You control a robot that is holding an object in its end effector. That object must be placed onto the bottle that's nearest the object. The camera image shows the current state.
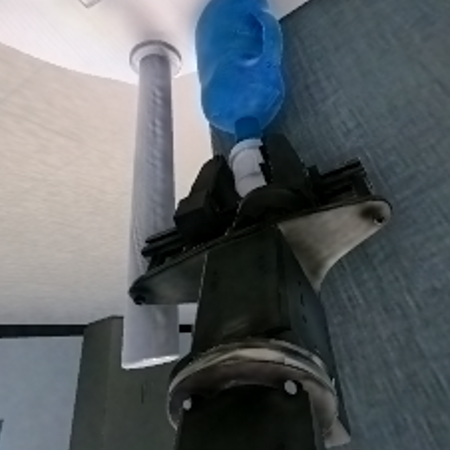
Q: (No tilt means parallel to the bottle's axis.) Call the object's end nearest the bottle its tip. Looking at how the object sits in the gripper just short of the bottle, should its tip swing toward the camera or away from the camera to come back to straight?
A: Its tip should swing 18° toward the camera.
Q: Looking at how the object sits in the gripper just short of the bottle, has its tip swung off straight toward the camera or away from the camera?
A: Its tip has swung 18° away from the camera.
